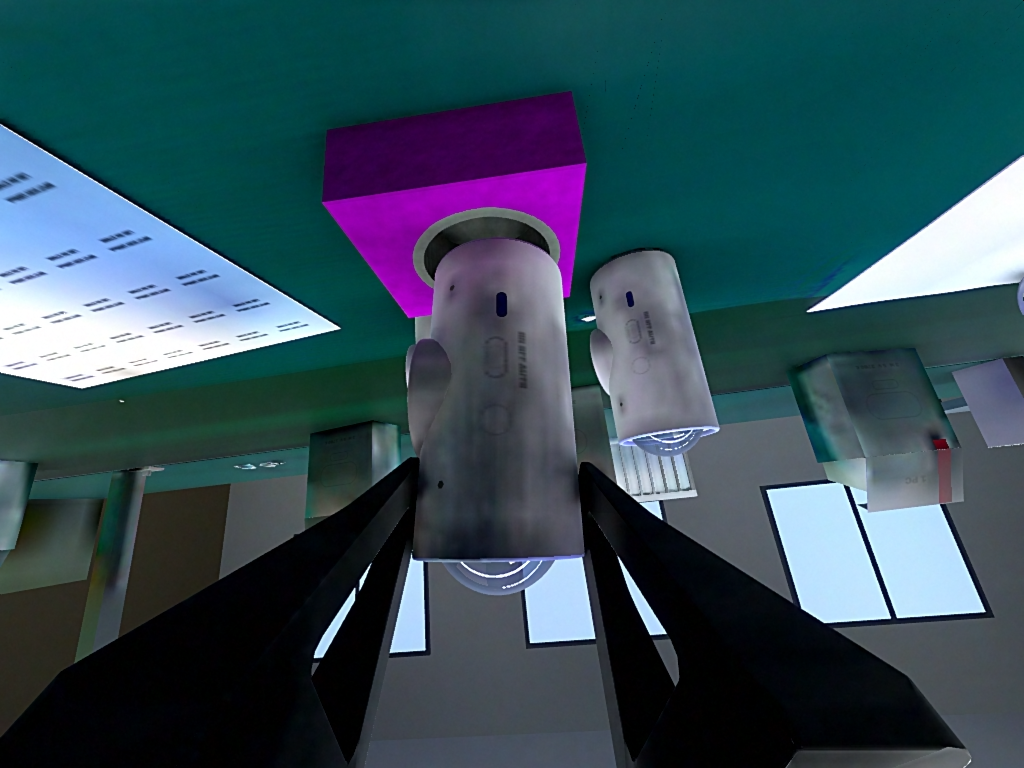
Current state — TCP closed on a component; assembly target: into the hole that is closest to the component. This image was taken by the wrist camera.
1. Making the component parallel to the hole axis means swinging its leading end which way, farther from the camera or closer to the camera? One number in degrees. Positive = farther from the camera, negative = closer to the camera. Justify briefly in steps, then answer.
Leading end at x=498, y=281
50 mm back along its center line: x=498, y=404
If it were straight, that would be at x=511, y=407
The difference has a component of 3.5 px closer to the camera
At about 0.73 px/mm, that's 3.5 / 0.73 = 4.8 mm
Its tail end leans asin(4.8 / 50) = 6° that way, so its leading end points farther from the camera
Final answer: -6
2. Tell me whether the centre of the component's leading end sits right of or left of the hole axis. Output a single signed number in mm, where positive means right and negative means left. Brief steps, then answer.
Leading end at x=498, y=281, hole at x=487, y=262
Gap along the axis ≈ 8.8 mm
Pushed straight in, it lands at x=496, y=262
Its miss has a component of 8.8 px right
Scale that way ≈ 2.56 px/mm
Offset = 8.8 / 2.56 = 3.4 mm
Final answer: +3.4
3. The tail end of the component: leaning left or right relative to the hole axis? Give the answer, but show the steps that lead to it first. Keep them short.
Leading end at x=498, y=281
50 mm back along its center line: x=498, y=404
If it were straight, that would be at x=511, y=407
The difference has a component of 12.4 px left
At about 2.97 px/mm, that's 12.4 / 2.97 = 4.2 mm
Its tail end leans asin(4.2 / 50) = 5° that way, so its leading end points right
Final answer: left
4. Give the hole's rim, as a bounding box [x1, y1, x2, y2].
[424, 216, 549, 296]
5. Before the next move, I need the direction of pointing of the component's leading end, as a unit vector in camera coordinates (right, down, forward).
[-0.02, -0.92, 0.39]
